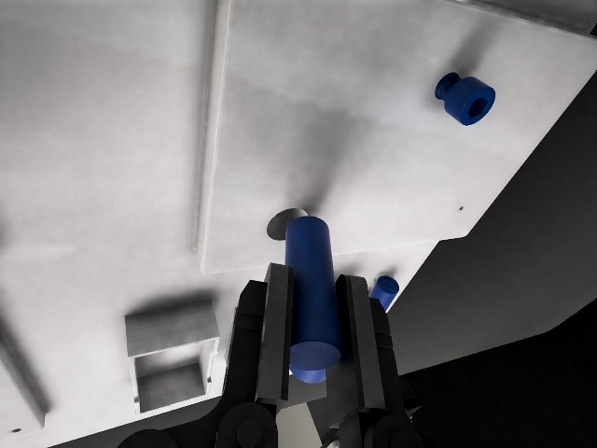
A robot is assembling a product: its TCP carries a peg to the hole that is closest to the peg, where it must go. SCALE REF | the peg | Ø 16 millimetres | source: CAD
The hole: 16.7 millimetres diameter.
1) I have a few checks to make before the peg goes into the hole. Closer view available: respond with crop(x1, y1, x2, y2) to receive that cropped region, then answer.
crop(230, 130, 500, 400)
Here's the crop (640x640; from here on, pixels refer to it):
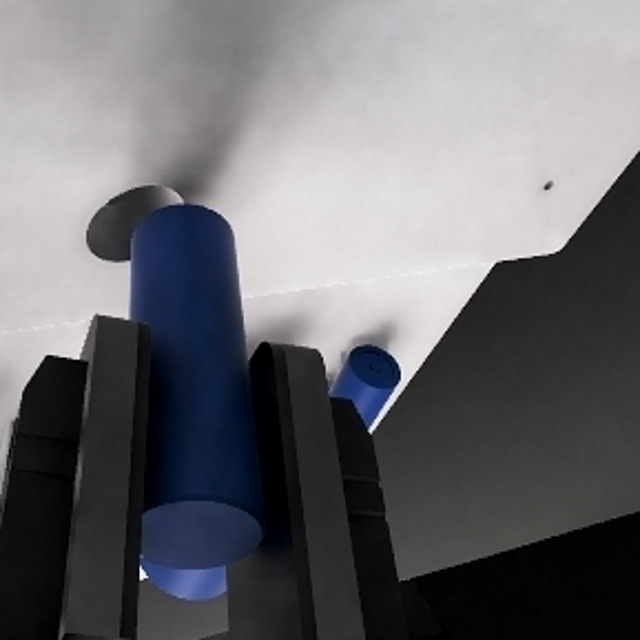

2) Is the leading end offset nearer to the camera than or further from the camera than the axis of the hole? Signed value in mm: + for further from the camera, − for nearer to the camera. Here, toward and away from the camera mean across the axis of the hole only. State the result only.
-0.9

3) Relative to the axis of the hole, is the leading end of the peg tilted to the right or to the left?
right

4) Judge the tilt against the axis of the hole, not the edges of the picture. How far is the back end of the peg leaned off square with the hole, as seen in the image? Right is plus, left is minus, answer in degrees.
-18°

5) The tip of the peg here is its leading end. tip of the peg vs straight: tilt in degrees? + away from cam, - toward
+14°

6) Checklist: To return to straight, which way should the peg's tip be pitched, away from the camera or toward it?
The tip should be pitched 14° toward the camera.

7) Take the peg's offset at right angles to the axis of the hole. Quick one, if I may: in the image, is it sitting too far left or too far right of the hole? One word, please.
right

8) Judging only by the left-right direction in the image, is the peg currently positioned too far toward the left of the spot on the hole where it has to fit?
No
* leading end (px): (183, 241)
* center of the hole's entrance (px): (136, 225)
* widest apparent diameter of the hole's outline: 103 px
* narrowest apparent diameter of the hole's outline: 66 px
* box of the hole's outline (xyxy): [86, 186, 184, 261]
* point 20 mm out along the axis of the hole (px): (184, 318)
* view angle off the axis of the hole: 50°
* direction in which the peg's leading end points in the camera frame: [0.00, -0.65, 0.76]
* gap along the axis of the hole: 8.0 mm
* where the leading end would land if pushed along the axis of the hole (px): (164, 207)
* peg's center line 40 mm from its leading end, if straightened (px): (306, 463)
